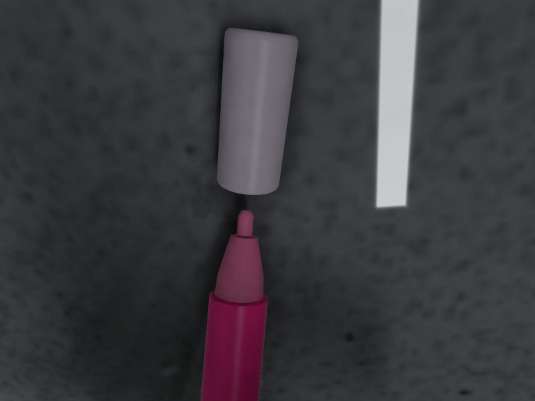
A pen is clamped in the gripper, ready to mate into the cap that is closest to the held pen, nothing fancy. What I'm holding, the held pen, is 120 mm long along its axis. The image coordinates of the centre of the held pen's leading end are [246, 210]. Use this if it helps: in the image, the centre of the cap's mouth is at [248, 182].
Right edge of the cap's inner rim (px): [275, 184]
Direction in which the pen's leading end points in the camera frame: [0.09, -1.00, -0.03]
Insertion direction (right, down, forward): [0.11, -0.90, -0.42]
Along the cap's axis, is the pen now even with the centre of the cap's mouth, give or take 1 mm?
No
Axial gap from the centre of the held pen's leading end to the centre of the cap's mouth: 0.0072 m
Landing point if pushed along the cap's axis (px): [248, 185]
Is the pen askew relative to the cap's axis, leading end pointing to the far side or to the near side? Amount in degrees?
Far side, 23 deg
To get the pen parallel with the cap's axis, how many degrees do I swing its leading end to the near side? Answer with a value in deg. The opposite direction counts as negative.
23
